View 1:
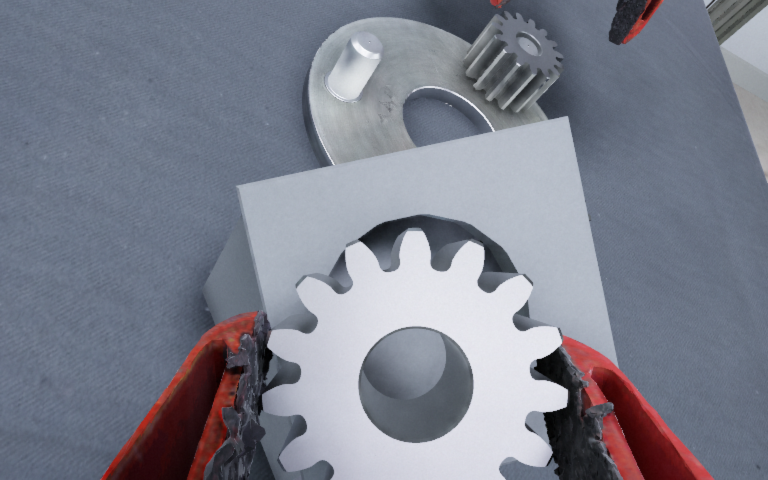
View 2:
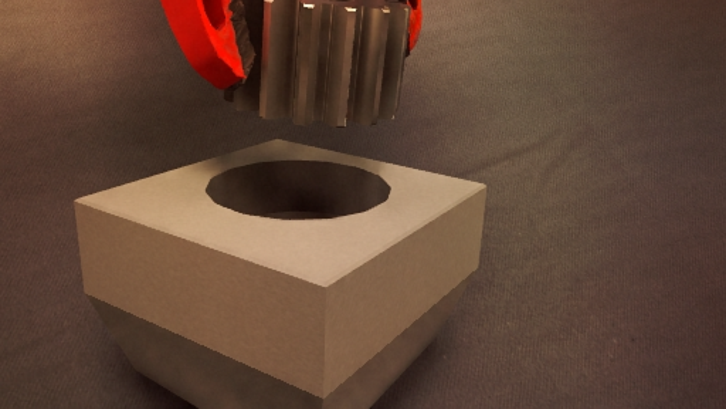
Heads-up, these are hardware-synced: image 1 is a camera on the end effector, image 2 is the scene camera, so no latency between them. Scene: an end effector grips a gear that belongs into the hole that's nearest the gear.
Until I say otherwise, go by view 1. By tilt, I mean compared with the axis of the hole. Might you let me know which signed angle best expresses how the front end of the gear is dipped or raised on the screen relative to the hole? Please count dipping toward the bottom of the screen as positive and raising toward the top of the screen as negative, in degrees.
+4°
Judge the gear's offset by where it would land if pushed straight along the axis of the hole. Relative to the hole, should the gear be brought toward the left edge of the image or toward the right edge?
It should be brought toward the right edge.
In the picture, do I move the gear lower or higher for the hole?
Move it higher in the picture.
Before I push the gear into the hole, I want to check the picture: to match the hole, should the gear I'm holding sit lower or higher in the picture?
higher
